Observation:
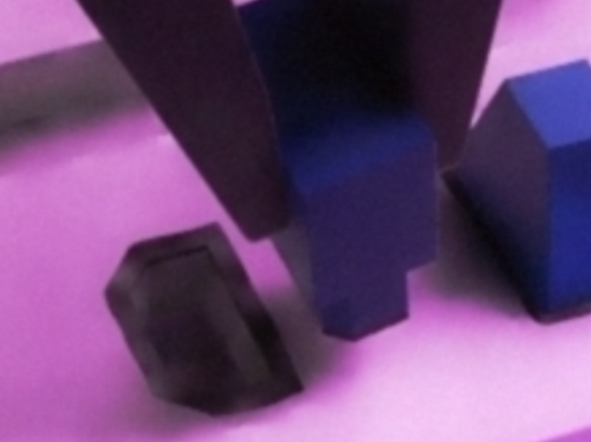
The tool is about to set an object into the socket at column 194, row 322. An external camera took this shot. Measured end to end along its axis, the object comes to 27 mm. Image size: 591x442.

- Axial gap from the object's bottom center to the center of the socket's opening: 0.57 cm

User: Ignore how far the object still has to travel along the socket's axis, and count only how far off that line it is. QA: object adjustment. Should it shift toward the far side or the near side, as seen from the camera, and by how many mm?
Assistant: Near side, 2.8 mm

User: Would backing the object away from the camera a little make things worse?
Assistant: Yes
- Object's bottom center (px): (333, 269)

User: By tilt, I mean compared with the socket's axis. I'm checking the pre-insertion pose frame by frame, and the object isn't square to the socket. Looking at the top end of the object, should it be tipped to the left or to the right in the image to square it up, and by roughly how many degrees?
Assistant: To the right, about 8°

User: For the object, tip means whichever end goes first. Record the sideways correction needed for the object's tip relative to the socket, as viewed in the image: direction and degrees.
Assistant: Left, 8°
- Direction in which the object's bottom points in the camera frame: [0.14, 0.48, 0.87]

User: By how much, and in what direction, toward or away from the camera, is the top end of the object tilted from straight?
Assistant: 7° toward the camera

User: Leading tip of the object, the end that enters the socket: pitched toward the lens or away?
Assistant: Away
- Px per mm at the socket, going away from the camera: 8.0
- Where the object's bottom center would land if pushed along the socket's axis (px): (329, 309)
